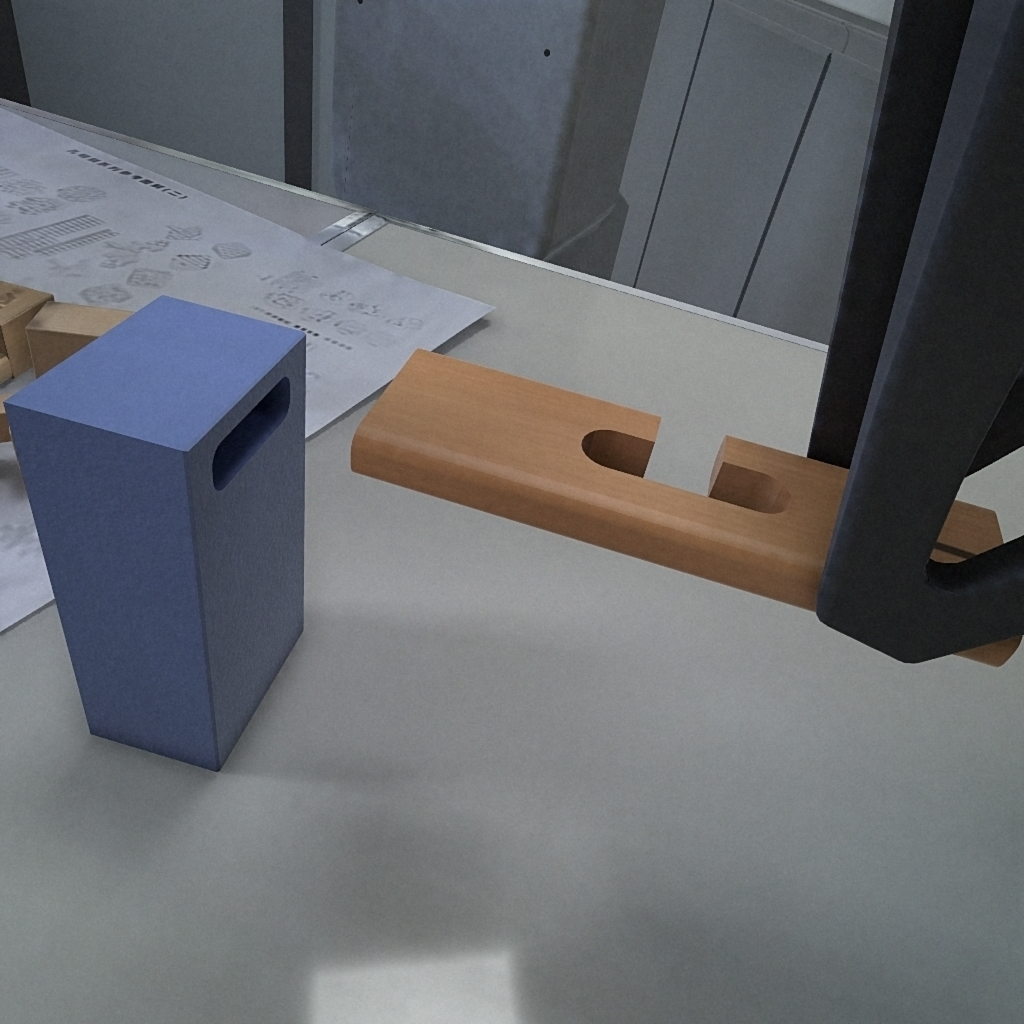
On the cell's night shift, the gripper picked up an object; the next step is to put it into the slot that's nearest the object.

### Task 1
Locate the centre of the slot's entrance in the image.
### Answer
(254, 430)
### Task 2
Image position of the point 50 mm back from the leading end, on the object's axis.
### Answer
(703, 499)
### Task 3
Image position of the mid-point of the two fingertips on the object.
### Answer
(849, 562)
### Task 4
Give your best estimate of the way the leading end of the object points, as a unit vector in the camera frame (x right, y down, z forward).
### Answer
[-0.95, -0.29, 0.11]
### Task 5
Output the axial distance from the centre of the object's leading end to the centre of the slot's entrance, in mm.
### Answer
24.5 mm
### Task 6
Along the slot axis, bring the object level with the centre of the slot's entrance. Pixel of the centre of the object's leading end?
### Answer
(239, 367)
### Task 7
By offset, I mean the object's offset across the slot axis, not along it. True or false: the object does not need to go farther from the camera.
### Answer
False
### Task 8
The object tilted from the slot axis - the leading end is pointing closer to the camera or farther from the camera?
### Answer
Farther
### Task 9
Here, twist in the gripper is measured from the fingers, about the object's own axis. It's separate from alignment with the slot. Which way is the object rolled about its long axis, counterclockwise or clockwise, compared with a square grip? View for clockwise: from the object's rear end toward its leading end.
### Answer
Counterclockwise
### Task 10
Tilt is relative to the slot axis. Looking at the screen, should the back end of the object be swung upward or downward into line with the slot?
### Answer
upward
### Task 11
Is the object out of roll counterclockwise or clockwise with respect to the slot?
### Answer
Counterclockwise
